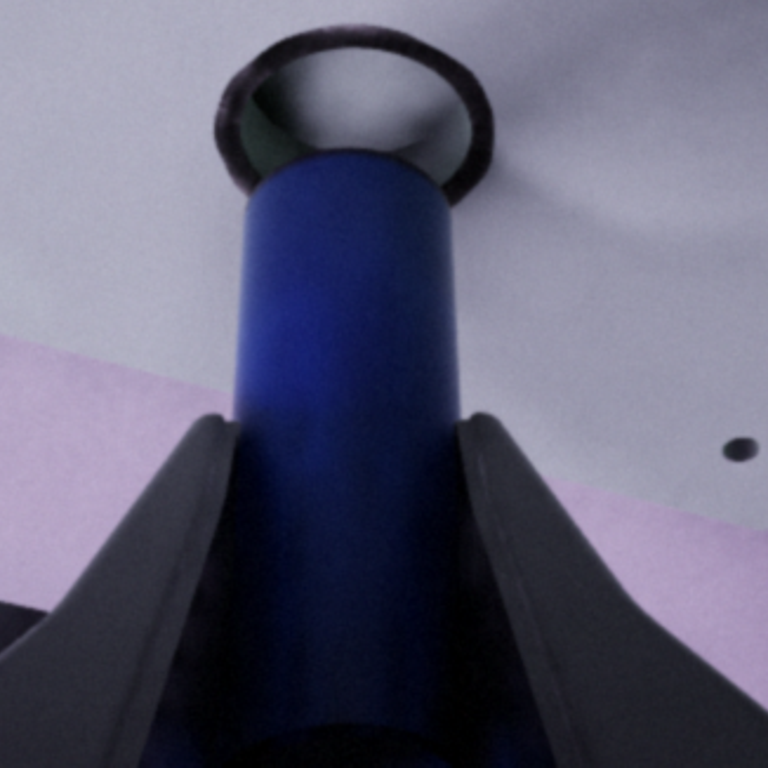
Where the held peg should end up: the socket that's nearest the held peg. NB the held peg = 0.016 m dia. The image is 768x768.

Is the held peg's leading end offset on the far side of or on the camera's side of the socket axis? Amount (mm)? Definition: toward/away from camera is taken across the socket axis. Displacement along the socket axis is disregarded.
far side, 2.9 mm

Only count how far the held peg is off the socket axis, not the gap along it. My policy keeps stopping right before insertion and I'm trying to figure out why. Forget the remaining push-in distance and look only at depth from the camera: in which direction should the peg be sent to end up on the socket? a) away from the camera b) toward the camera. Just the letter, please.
b

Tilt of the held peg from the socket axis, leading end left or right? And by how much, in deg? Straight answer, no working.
left, 1 degree

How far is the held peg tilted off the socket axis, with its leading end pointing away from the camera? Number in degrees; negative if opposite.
0

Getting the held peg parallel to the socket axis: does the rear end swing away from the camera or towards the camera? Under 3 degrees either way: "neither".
neither

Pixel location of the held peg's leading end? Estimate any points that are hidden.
(348, 219)

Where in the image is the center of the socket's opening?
(355, 136)

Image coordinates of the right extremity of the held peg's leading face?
(451, 220)

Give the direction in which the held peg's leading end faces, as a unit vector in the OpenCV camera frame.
[-0.05, -0.65, 0.76]

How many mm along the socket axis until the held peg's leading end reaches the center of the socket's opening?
6.3 mm

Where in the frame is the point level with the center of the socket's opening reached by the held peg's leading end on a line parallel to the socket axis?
(349, 163)

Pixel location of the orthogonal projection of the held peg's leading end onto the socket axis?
(354, 192)

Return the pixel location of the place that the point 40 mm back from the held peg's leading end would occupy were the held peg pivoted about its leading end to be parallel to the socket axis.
(336, 666)
